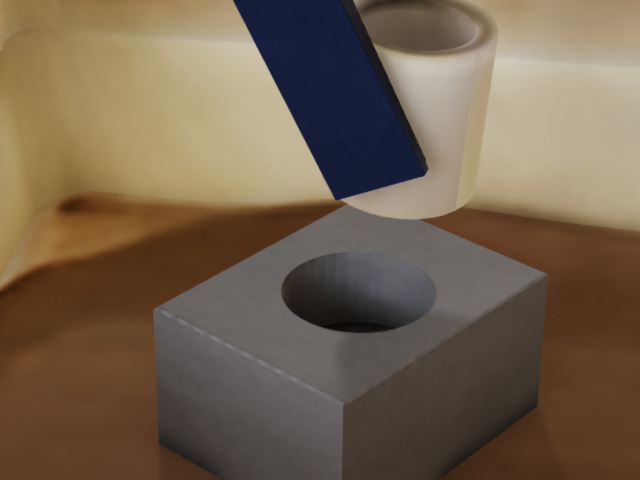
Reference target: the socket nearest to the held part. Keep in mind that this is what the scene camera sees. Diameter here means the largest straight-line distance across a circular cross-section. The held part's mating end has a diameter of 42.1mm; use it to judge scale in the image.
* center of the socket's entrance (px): (358, 290)
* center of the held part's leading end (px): (398, 180)
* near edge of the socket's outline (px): (356, 332)
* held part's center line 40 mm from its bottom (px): (414, 48)
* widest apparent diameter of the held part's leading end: 154 px
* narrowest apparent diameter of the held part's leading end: 77 px
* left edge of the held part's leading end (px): (321, 172)
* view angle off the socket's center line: 58.5°
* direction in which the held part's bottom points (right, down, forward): [-0.08, 0.84, 0.53]
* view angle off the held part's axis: 59.9°
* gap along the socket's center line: 31.7 mm
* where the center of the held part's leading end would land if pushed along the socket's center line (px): (395, 279)
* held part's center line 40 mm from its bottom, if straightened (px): (402, 45)

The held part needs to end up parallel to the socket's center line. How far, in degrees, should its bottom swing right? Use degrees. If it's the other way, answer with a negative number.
4.4

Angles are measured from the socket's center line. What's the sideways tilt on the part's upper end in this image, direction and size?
Right, 4.4°

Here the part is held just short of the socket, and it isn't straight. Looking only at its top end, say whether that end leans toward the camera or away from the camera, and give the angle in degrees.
Toward the camera, 2.2°

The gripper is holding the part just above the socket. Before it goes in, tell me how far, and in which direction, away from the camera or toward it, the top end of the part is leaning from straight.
2.2 degrees, toward the camera

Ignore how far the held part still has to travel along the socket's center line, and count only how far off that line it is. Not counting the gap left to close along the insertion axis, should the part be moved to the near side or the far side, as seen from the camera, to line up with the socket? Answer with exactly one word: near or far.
near

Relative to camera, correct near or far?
Near
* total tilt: 4.9°
